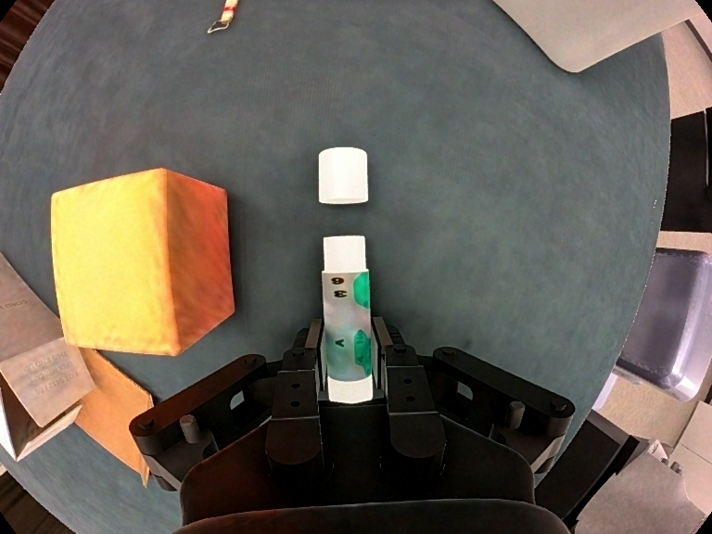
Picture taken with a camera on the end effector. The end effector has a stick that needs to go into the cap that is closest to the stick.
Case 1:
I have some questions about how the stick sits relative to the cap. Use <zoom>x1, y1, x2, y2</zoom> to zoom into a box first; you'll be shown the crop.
<zoom>220, 150, 490, 420</zoom>
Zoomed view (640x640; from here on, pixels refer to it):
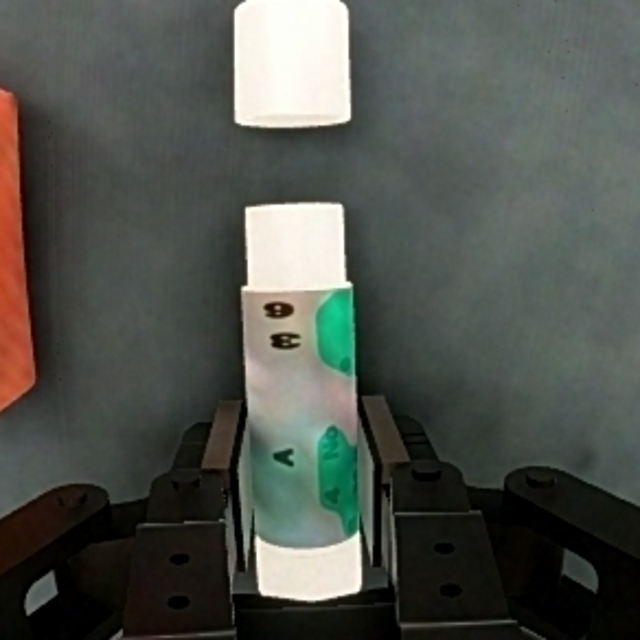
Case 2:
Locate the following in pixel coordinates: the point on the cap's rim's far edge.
[293, 126]
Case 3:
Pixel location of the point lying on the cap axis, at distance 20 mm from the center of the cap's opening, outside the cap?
[295, 217]
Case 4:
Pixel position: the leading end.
[294, 206]
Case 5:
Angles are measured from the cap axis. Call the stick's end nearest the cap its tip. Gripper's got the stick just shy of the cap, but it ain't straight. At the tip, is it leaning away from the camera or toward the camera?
Away
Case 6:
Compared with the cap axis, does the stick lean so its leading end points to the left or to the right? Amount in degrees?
left, 1 deg
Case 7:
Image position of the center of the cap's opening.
[292, 120]
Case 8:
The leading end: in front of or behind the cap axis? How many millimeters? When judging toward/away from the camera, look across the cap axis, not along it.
Unclear from this view: somewhere between 9.0 mm in front and 7.0 mm behind. A closer look or another angle would help.
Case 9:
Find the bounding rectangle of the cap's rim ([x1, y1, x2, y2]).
[243, 114, 342, 126]
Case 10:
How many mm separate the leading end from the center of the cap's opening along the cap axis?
17.7 mm
